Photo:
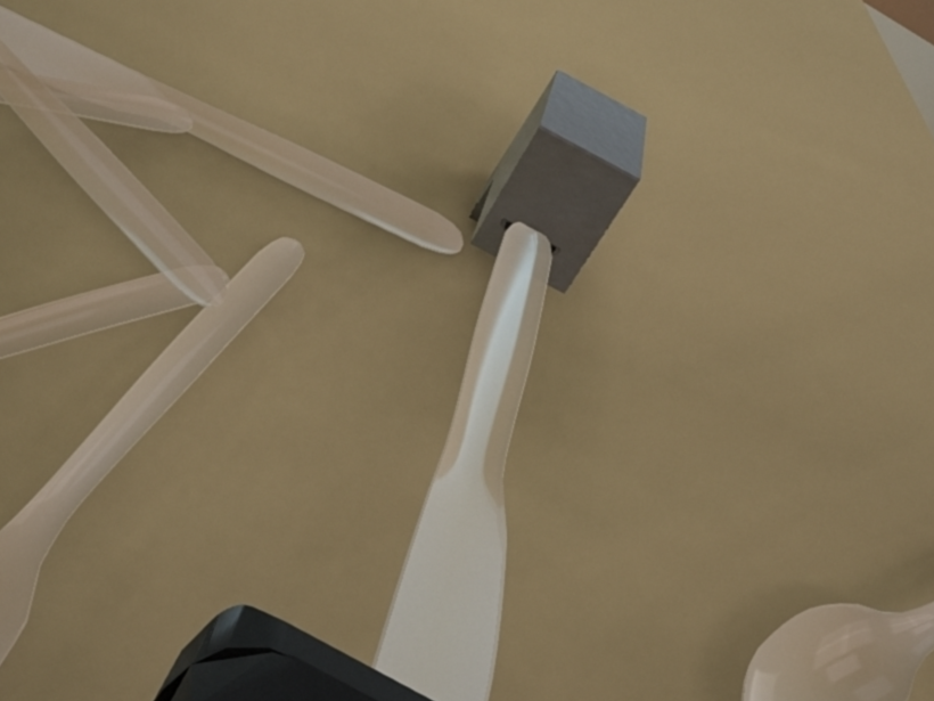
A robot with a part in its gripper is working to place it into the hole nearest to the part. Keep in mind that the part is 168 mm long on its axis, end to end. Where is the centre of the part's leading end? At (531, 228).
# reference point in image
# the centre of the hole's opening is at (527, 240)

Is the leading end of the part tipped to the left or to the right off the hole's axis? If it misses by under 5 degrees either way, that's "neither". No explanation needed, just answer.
neither
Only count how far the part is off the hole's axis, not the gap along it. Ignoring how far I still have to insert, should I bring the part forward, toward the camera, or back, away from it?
I should bring it back.
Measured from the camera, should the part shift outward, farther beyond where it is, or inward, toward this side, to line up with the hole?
Outward
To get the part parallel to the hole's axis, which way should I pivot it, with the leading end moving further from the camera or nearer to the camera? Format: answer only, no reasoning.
nearer
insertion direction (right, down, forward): [0.19, -0.42, 0.89]
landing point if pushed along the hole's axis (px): (531, 227)
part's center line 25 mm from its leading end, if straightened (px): (515, 285)
